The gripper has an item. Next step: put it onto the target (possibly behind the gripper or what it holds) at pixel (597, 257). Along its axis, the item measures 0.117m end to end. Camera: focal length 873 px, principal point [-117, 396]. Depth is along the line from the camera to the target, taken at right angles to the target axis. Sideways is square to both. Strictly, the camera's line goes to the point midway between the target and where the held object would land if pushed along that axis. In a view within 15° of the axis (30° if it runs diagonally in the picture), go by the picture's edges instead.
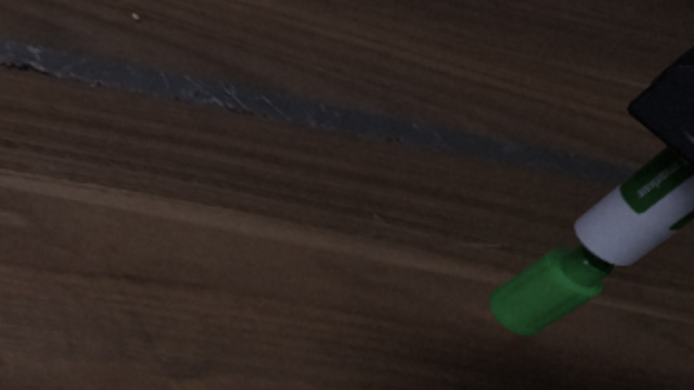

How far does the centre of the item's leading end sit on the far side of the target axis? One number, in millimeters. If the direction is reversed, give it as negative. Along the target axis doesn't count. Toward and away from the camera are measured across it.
-1.4

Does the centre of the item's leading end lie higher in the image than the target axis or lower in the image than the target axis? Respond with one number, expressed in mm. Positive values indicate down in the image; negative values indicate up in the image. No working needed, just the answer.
-2.4

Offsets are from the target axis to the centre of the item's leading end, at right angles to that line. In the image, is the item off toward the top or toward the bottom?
Top

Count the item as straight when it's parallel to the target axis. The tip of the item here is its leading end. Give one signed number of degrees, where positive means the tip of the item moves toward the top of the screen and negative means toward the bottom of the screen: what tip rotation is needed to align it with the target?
4

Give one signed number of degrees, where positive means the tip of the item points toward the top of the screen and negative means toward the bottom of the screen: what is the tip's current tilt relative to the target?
-4

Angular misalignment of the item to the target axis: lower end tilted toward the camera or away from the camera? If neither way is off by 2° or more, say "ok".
toward

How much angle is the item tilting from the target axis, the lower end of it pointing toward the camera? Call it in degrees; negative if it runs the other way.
4
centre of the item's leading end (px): [602, 242]
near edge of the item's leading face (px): [588, 251]
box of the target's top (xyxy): [579, 241, 615, 273]
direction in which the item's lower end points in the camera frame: [-0.22, 0.54, 0.81]
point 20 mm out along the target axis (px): [670, 209]
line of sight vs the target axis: 61°
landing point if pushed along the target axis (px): [588, 252]
